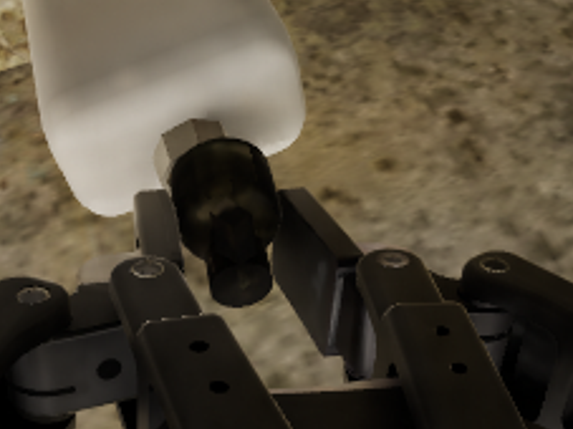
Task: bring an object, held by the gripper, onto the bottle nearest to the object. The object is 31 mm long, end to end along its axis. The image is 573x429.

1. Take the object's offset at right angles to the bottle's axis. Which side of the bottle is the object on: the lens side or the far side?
the lens side
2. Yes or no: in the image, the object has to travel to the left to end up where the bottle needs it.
Yes
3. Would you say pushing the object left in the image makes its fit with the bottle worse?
No
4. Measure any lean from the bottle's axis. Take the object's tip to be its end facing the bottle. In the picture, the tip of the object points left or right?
right
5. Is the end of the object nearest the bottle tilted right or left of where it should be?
right
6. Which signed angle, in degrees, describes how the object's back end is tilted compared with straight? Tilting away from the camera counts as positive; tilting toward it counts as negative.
-5°
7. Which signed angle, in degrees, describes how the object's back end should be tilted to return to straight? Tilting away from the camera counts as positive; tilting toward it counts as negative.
+5°
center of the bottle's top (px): [200, 174]
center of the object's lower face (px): [220, 179]
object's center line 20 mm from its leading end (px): [234, 247]
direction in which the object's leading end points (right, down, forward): [-0.05, -0.69, 0.72]
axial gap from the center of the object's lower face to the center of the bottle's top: 6.2 mm
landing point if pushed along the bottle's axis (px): [213, 159]
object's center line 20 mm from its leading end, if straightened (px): [245, 249]
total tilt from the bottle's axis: 8°
